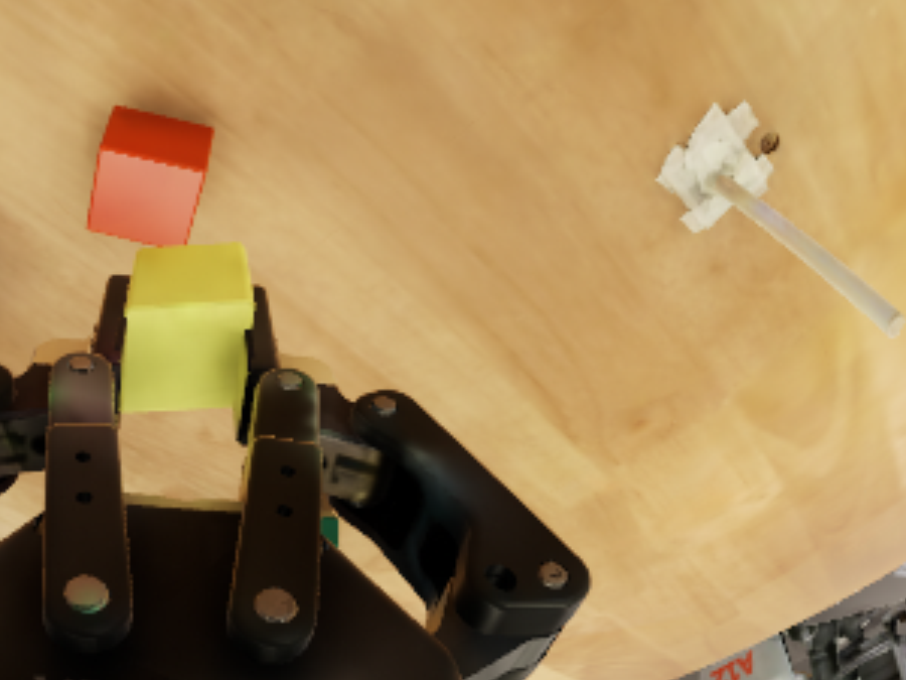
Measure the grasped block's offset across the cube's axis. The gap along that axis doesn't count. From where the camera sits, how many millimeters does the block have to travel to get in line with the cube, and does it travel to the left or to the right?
17 mm, to the left
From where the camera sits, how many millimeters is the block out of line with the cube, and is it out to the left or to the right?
17 mm, to the right
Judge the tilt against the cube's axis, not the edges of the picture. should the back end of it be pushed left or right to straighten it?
left
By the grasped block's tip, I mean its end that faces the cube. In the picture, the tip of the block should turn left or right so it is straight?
right
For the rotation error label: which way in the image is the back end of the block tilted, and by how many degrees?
Right, 3°
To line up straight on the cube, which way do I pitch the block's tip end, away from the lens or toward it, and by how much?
Toward the lens, 16°
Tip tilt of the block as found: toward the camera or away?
As found, the tip is tilted 16° away from the camera.
